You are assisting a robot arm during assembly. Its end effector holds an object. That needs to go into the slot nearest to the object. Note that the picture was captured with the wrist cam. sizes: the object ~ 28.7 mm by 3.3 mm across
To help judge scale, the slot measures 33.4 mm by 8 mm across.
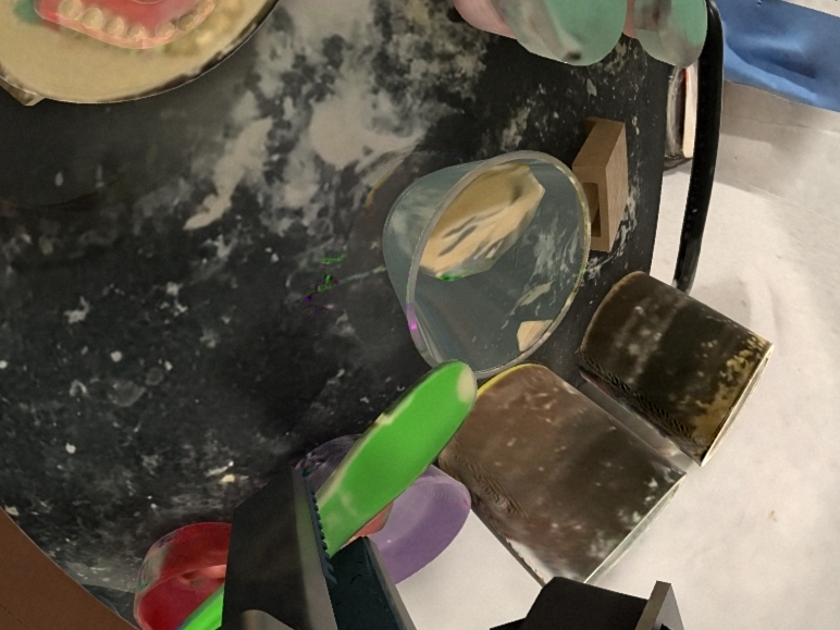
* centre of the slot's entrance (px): [592, 210]
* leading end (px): [471, 373]
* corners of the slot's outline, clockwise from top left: [582, 181], [597, 183], [601, 237], [587, 235]
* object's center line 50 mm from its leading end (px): [369, 482]
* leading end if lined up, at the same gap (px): [504, 394]
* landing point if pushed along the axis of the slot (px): [570, 196]
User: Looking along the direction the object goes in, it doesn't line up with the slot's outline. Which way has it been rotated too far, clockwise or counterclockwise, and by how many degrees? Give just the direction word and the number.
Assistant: counterclockwise 10.8
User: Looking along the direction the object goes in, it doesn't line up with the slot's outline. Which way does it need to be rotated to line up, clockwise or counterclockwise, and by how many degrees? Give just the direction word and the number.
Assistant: clockwise 10.8
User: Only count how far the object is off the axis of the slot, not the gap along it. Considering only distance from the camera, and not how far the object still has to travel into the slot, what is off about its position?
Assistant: It is too close to the camera
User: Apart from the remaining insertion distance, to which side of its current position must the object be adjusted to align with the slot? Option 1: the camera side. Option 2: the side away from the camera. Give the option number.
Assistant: 2
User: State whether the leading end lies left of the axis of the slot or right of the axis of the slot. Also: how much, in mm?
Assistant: left, 13.3 mm
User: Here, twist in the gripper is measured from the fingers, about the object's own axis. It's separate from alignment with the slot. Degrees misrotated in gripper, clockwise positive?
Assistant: +13.1°
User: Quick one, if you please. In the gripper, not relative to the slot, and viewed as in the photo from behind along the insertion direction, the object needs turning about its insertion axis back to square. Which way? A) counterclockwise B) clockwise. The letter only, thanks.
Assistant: A
